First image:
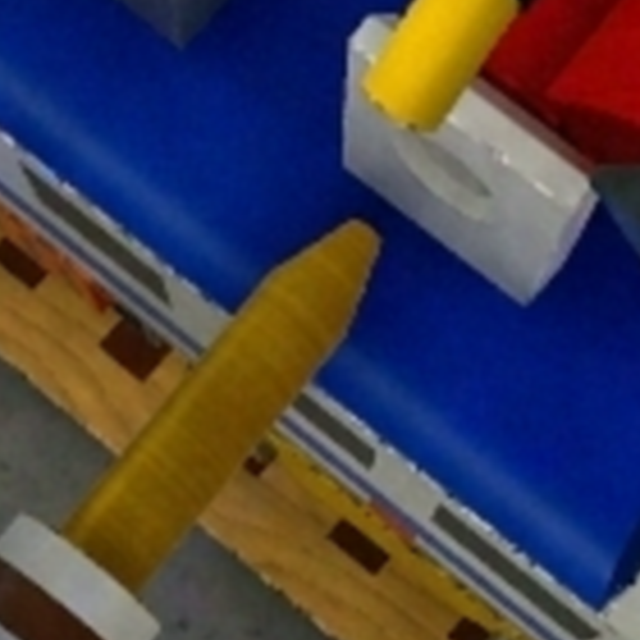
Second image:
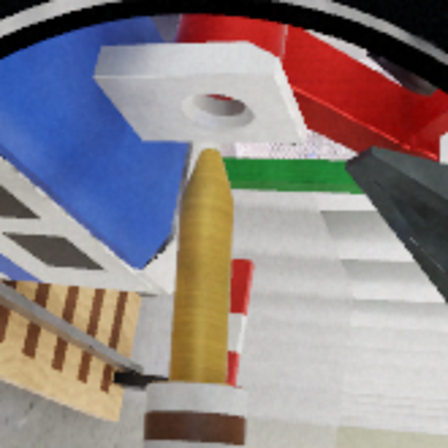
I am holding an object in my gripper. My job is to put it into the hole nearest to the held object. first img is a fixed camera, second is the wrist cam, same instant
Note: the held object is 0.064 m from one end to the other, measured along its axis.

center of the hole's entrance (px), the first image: (447, 174)
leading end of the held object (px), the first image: (365, 232)
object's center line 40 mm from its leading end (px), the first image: (55, 614)
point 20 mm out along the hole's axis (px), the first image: (292, 356)
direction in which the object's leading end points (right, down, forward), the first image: [0.62, -0.75, 0.23]
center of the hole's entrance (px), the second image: (218, 110)
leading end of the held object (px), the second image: (210, 153)
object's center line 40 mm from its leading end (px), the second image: (195, 420)
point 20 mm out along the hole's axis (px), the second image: (193, 228)
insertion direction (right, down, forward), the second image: [0.17, -0.91, 0.37]
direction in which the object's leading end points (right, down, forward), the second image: [0.04, -0.93, 0.37]
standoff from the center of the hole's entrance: 8.3 mm
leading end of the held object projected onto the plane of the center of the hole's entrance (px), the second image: (220, 105)
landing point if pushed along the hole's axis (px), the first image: (430, 157)

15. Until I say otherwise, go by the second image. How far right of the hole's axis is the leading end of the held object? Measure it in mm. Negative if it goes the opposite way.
0.1

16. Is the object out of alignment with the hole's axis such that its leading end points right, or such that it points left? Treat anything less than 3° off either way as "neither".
left

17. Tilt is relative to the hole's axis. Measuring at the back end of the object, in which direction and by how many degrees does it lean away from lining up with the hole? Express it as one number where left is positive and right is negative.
-7.5°

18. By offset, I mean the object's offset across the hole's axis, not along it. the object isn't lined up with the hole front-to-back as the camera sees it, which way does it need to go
back, away from the camera

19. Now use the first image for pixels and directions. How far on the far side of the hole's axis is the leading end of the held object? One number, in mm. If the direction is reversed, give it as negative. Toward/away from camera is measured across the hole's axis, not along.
-0.6
